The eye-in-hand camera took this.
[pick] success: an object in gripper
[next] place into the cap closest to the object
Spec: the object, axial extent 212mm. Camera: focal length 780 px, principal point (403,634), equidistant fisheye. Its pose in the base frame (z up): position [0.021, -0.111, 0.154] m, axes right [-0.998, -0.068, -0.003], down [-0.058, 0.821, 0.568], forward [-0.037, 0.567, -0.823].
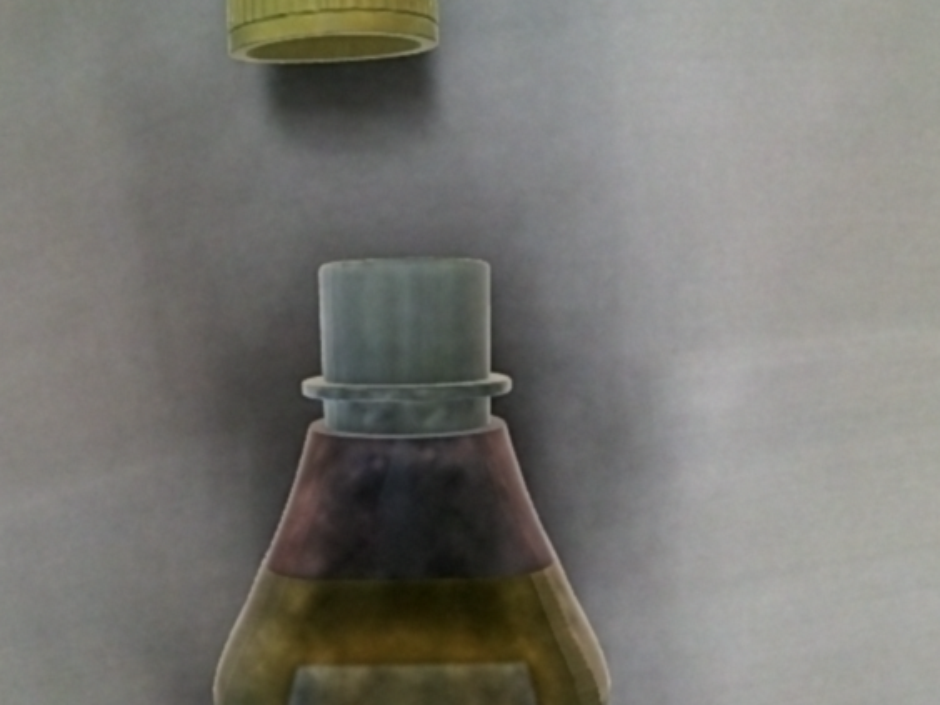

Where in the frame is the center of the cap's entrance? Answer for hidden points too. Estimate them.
(333,48)

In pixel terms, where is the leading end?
(404,262)

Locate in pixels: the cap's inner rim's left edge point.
(245,55)

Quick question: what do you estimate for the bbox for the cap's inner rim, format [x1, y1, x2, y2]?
[245, 34, 422, 60]

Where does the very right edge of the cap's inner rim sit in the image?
(422,45)

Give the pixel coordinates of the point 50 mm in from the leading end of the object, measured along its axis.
(410,573)

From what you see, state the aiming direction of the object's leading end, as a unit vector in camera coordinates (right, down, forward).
[-0.02, -0.91, -0.41]

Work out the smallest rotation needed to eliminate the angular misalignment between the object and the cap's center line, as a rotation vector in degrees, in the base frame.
[-11, -1, 0]

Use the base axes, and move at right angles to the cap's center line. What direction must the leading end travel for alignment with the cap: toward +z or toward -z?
-z

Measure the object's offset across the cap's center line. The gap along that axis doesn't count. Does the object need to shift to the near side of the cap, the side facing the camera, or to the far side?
far

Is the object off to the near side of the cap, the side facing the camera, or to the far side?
near

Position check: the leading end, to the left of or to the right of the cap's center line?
right

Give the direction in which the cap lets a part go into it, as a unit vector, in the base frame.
[0.09, -1.00, 0.00]

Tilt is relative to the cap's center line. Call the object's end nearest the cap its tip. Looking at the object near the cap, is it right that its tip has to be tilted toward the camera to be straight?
Yes

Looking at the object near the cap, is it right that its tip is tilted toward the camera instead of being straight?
No

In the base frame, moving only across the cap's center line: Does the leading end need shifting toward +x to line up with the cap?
yes

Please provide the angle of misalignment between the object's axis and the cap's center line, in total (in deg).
11°
